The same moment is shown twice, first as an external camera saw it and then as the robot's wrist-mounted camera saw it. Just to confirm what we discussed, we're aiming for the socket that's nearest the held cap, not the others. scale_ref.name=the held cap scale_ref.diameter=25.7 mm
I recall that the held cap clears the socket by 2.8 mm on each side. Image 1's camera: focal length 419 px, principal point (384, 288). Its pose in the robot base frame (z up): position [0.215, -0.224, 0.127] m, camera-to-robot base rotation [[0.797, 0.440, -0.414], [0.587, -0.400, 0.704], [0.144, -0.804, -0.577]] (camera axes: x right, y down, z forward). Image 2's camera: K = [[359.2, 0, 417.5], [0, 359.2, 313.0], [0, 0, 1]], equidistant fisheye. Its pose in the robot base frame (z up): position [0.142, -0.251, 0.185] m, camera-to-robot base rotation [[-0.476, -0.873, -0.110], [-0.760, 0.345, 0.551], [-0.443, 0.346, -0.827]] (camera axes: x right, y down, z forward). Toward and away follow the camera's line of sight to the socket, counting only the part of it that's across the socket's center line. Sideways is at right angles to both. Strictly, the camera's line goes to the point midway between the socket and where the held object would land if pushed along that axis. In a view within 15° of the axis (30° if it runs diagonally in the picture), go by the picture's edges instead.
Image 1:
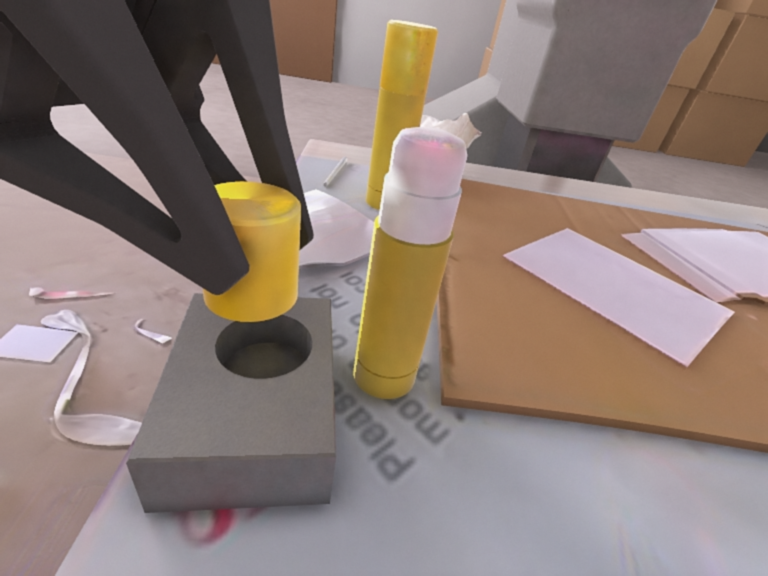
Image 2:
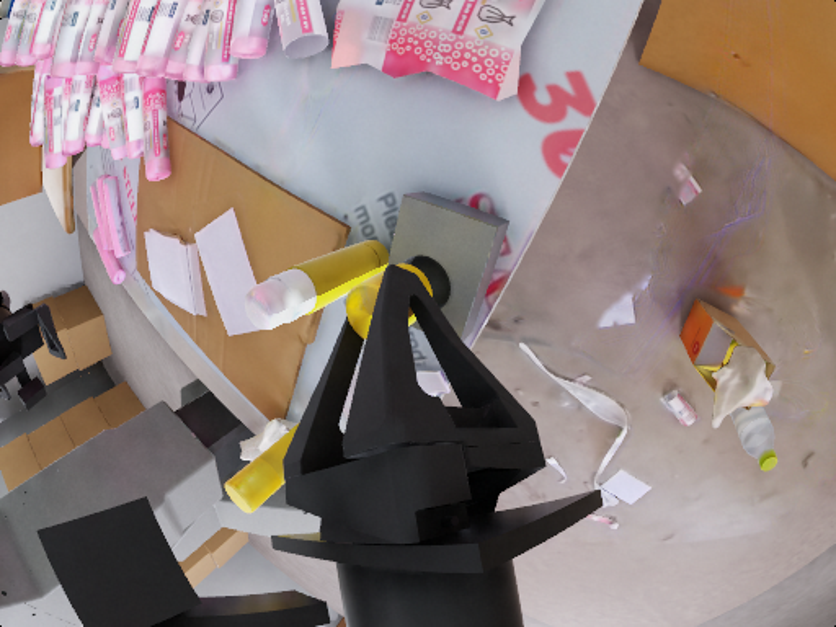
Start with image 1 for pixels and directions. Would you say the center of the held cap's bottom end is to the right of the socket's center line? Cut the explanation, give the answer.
No
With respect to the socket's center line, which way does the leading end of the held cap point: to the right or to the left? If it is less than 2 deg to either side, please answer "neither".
neither
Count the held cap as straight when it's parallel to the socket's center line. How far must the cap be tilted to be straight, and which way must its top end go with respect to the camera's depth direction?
2 degrees, top end toward the camera
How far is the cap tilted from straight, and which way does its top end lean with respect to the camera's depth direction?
2 degrees, top end away from the camera
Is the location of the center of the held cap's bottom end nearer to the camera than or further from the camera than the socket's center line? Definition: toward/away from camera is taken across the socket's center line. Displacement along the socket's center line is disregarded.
Nearer
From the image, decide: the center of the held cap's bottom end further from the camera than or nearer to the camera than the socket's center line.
Nearer
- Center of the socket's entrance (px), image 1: (265, 343)
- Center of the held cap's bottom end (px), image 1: (252, 293)
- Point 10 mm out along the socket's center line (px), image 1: (264, 320)
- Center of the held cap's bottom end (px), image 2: (406, 291)
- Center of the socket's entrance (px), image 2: (422, 284)
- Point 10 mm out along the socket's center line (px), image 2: (413, 290)
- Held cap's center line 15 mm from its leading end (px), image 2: (389, 302)
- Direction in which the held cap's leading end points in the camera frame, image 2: [0.45, -0.37, 0.81]
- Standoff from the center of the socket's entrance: 25 mm
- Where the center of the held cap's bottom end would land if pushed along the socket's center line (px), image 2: (429, 276)
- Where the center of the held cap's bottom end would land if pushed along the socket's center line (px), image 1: (255, 355)
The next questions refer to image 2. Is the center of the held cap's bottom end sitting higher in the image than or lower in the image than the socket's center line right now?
Higher
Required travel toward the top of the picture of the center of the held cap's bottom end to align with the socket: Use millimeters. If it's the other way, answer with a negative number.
-2
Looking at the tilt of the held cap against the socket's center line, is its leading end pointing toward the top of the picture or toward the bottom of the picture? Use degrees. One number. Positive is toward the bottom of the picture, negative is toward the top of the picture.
-1
